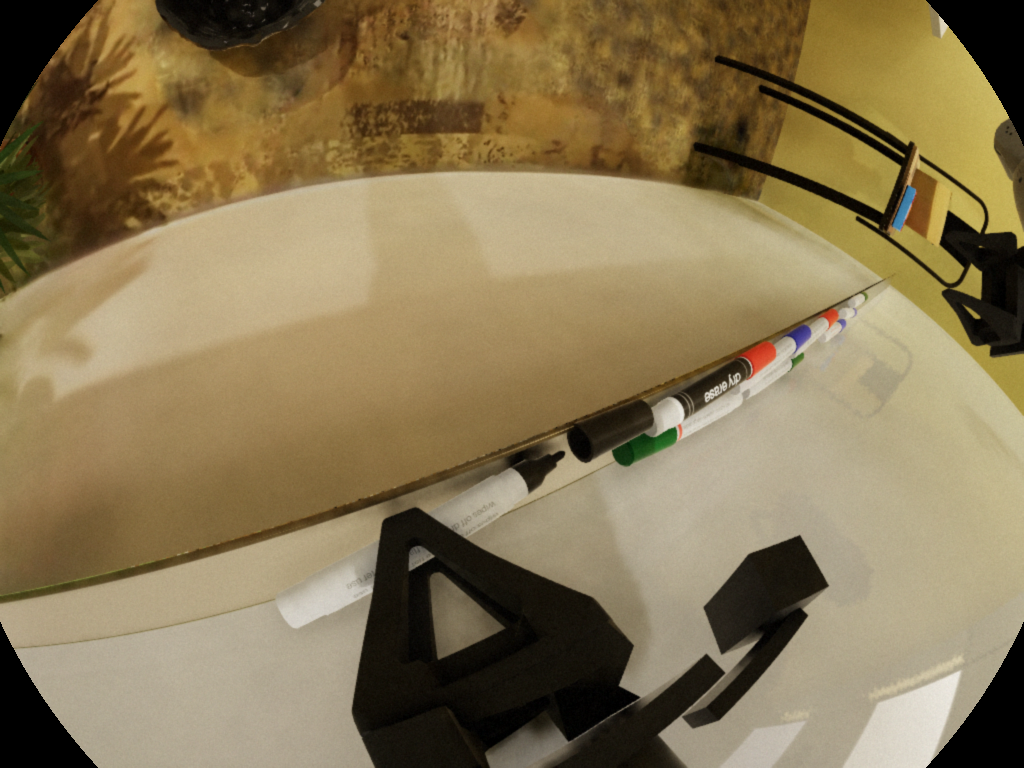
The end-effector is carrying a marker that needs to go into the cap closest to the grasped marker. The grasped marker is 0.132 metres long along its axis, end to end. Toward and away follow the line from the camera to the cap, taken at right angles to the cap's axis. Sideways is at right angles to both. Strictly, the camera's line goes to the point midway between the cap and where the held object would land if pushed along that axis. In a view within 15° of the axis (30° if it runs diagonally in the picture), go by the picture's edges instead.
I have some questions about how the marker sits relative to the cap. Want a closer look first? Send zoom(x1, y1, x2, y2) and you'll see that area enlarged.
zoom(500, 390, 610, 500)
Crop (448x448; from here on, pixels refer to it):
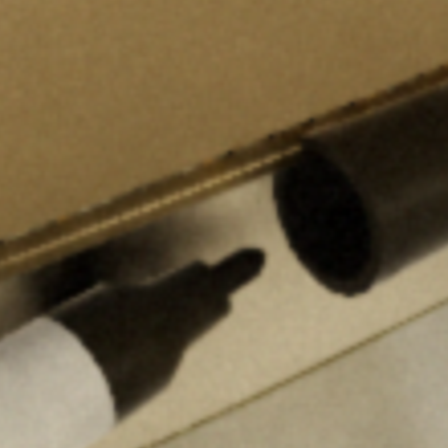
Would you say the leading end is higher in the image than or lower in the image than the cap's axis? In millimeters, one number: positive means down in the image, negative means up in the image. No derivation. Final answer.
1
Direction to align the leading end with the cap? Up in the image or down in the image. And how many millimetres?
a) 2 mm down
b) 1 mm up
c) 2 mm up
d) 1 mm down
b
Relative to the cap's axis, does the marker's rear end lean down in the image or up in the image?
down
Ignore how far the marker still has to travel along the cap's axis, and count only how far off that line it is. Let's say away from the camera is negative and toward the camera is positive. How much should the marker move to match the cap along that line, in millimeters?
+13 mm
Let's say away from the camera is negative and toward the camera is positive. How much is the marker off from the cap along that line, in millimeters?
-13 mm
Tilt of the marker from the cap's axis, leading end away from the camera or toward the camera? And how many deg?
away, 2°
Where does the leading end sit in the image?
[261, 254]
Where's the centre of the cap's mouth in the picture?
[325, 217]
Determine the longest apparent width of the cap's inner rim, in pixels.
138 px
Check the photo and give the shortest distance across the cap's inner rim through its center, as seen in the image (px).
76 px
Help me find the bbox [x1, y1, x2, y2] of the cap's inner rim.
[282, 152, 370, 282]
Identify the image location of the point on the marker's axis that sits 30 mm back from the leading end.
[47, 391]
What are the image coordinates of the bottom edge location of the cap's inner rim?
[353, 280]
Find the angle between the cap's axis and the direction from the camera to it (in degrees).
57°
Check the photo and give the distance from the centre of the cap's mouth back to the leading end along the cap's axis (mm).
1 mm
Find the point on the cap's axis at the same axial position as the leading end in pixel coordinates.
[315, 221]
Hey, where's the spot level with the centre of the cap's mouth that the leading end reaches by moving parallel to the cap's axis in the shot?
[271, 250]
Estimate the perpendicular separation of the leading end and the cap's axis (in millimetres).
13 mm
